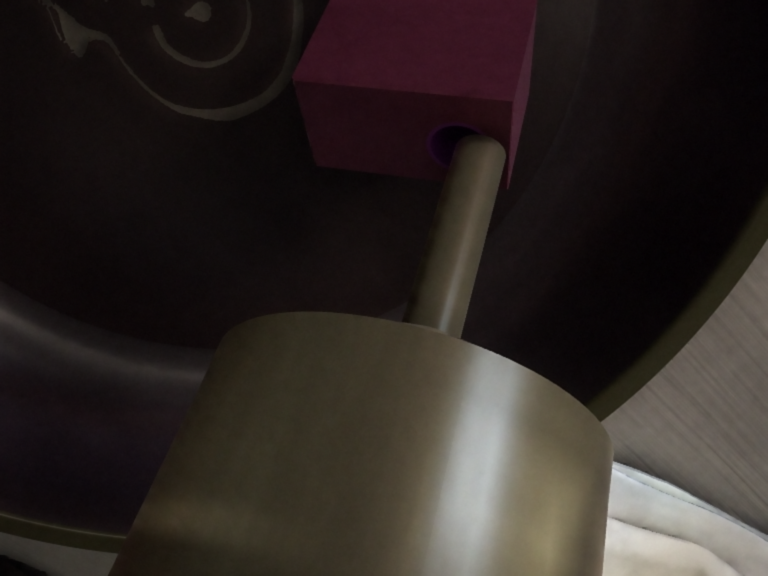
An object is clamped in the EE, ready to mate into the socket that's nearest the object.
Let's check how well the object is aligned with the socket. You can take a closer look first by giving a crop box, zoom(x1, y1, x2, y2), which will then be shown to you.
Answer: zoom(350, 80, 590, 320)
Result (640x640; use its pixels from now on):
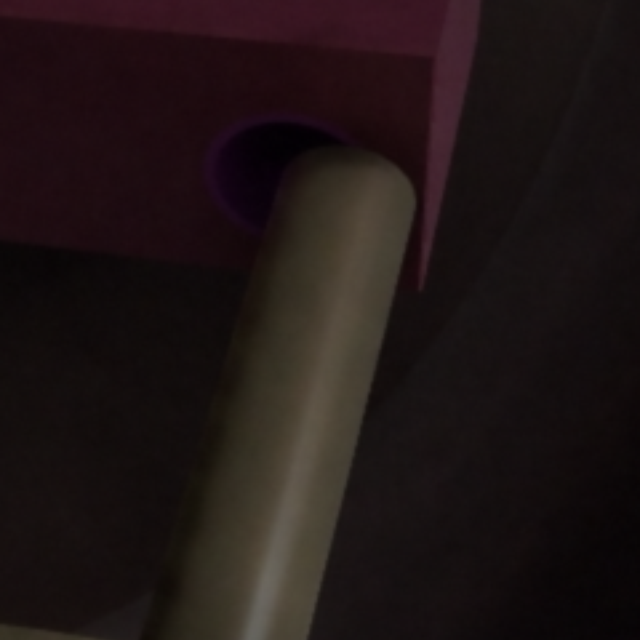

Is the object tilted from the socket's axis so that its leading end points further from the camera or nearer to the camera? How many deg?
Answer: nearer, 1°

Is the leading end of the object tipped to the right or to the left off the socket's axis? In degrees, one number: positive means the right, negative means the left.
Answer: 1

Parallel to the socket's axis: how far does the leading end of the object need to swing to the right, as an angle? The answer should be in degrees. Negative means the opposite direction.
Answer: -1
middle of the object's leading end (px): (347, 196)
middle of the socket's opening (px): (292, 182)
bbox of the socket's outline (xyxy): [214, 122, 372, 238]
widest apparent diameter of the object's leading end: 138 px
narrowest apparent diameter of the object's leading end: 96 px
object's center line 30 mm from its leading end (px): (254, 530)
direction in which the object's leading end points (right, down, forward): [0.27, -0.82, 0.50]
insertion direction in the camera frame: [0.26, -0.82, 0.51]

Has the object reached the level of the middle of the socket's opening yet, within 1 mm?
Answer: yes
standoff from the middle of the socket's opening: 0.3 mm
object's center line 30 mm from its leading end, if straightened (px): (261, 529)
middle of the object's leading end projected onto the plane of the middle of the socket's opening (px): (348, 192)
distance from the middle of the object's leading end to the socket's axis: 4.1 mm
